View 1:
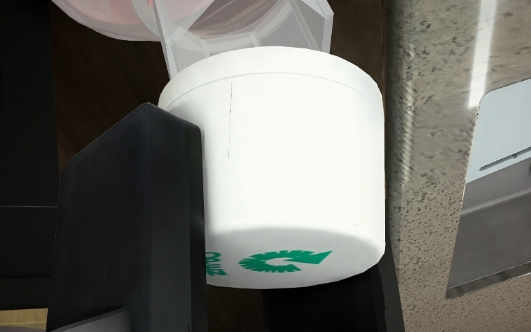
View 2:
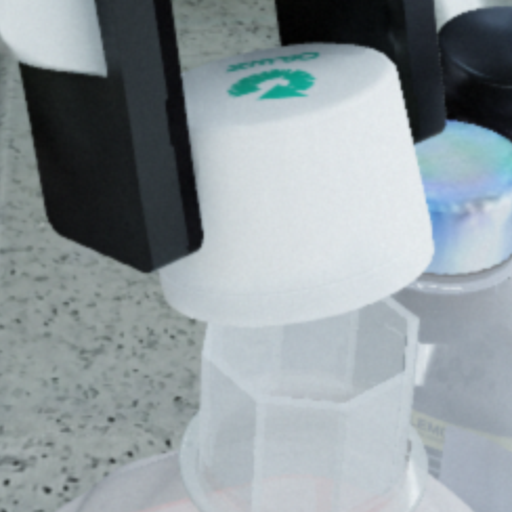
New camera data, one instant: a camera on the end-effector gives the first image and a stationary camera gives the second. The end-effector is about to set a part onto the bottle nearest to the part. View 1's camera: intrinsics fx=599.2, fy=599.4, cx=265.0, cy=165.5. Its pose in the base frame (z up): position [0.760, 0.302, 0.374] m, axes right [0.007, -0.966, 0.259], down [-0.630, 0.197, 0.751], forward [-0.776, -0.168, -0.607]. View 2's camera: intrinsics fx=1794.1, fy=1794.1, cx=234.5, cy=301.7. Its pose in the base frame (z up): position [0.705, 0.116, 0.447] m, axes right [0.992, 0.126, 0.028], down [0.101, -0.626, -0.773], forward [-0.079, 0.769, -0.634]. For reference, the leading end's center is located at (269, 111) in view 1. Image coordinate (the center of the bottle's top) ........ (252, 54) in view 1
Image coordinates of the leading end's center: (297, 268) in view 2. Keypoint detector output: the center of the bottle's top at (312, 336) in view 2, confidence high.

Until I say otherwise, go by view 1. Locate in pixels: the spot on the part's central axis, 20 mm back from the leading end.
(272, 240)
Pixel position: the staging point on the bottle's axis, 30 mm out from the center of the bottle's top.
(310, 206)
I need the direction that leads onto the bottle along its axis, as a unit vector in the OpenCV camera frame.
[-0.26, -0.75, 0.61]
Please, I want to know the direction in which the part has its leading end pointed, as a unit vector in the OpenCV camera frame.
[-0.02, -0.91, 0.42]
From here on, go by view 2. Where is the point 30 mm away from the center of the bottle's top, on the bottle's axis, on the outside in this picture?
(327, 133)
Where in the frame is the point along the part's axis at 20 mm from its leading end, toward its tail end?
(268, 110)
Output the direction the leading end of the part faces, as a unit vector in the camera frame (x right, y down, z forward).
[0.18, 0.90, 0.40]
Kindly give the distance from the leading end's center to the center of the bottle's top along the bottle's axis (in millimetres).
10 mm
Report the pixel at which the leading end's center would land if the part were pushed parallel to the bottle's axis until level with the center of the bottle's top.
(293, 334)
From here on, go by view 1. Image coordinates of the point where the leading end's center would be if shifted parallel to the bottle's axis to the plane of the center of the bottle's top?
(252, 66)
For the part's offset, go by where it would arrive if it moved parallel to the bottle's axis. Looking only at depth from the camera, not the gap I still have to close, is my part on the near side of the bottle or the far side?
It's on the far side.
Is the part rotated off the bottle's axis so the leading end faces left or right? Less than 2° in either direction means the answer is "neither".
Right
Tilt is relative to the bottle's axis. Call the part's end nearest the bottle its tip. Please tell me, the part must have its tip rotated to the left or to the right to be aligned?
To the left.
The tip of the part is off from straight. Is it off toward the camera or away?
toward
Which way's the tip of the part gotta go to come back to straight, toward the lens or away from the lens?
Away
